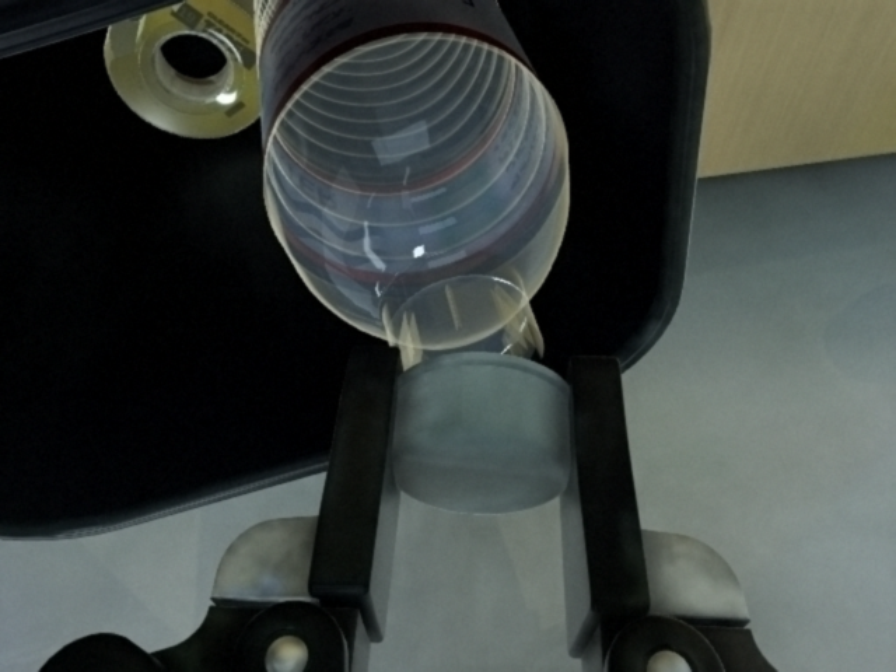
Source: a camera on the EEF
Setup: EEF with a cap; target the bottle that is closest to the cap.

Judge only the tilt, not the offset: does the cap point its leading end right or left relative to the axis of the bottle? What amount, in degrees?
right, 15°

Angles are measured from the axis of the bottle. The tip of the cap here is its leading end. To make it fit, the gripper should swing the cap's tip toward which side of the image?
Left

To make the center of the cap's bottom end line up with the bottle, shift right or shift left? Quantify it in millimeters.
right, 0.2 mm

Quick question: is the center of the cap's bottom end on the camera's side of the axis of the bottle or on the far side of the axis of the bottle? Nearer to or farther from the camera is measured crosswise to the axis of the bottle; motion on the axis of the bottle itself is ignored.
camera's side
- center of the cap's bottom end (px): (481, 406)
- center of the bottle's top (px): (471, 366)
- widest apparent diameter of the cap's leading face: 189 px
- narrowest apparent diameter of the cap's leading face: 101 px
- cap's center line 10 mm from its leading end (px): (479, 465)
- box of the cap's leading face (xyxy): [387, 350, 576, 452]
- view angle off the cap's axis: 58°
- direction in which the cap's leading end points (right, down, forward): [0.06, -0.79, 0.61]
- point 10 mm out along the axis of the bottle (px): (485, 415)
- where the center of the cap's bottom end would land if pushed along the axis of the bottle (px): (467, 359)
